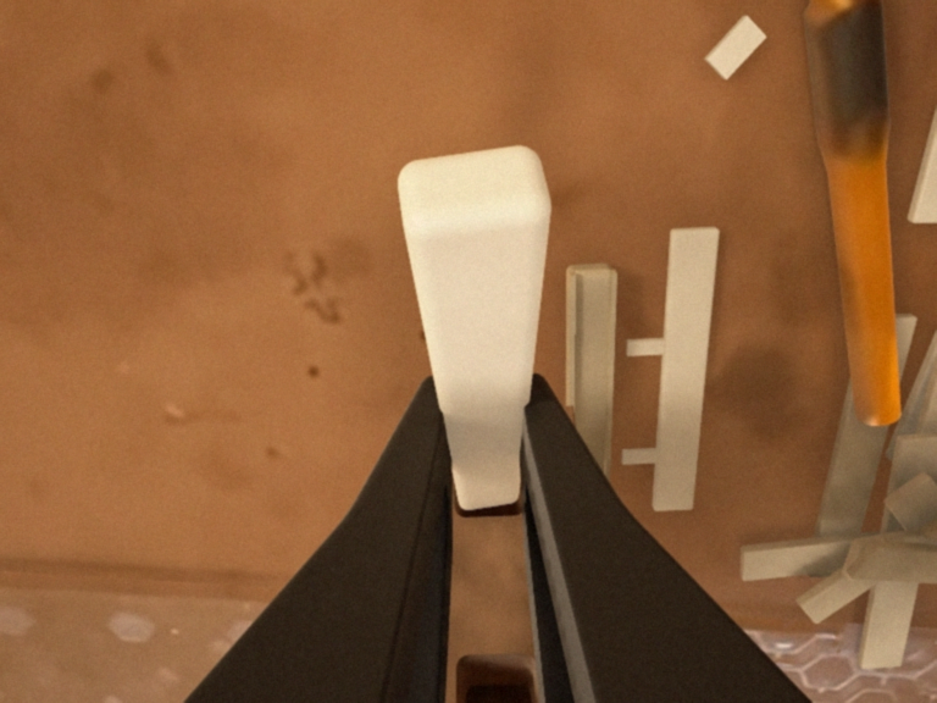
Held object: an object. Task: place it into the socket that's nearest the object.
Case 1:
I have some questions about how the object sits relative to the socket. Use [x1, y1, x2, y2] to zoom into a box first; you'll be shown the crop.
[390, 320, 600, 530]
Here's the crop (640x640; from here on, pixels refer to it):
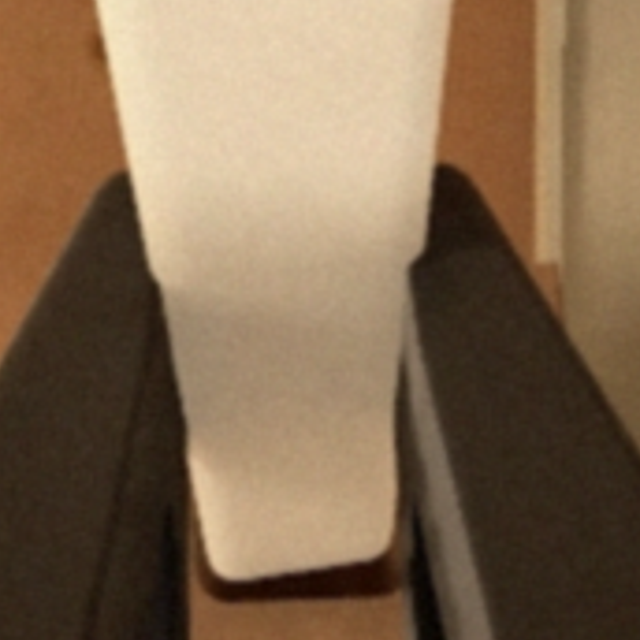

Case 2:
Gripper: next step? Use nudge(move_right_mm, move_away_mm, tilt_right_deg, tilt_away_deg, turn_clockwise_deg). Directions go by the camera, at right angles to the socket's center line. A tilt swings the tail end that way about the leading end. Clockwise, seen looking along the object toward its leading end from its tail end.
nudge(0.4, -0.3, 0, 8, 7)

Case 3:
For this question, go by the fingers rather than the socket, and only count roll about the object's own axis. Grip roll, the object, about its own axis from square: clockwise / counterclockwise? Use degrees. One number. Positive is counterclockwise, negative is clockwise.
8
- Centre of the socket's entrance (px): (302, 527)
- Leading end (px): (295, 519)
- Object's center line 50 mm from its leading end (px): (280, 215)
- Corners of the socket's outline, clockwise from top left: (193, 462), (405, 454), (415, 596), (195, 603)
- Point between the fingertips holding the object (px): (285, 253)
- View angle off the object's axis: 15°
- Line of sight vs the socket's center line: 22°
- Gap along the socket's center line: 0.8 mm
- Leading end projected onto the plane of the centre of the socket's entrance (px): (295, 523)
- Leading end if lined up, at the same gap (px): (301, 523)
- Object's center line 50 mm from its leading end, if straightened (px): (268, 81)
